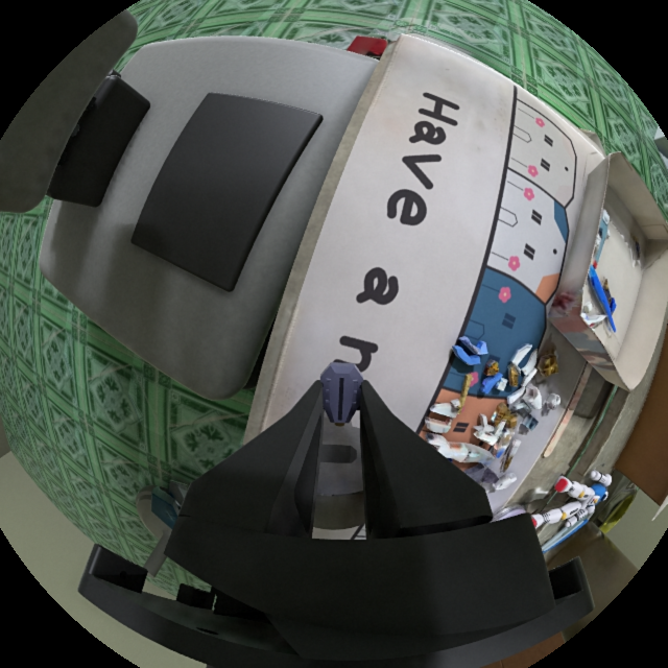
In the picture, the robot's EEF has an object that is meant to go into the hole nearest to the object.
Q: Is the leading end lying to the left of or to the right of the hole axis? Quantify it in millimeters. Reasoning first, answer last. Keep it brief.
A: Leading end at [339, 423], hole at [334, 453]
Gap along the axis ≈ 19.0 mm
Pushed straight in, it lands at [338, 456]
Its miss has a component of 4.0 px to the right
Scale that way ≈ 2.06 px/mm
Offset = 4.0 / 2.06 = 1.9 mm
Answer: 1.9 mm right
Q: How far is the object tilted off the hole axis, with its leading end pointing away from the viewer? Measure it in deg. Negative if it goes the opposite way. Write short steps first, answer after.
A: Leading end at [339, 423]
20 mm back along its center line: [341, 383]
If it were straight, that would be at [341, 383]
The difference has a component of 0.6 px toward the viewer
At about 0.86 px/mm, that's 0.6 / 0.86 = 0.7 mm
Its back end leans asin(0.7 / 20) = 2° that way, so its leading end points away from the viewer
Answer: +2
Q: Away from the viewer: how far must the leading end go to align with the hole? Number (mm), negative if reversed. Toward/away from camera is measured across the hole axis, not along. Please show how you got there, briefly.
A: Leading end at [339, 423], hole at [334, 453]
Gap along the axis ≈ 19.0 mm
Pushed straight in, it lands at [338, 456]
Its miss has a component of 3.2 px toward the viewer
Scale that way ≈ 1.19 px/mm
Offset = 3.2 / 1.19 = 2.7 mm
Answer: +2.7
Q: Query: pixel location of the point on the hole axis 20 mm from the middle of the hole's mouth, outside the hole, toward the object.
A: [335, 418]
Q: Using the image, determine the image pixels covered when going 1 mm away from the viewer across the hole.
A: 1.2
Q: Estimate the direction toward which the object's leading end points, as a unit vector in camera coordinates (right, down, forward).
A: [-0.03, 0.97, 0.22]
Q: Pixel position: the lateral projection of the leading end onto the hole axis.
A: [335, 420]
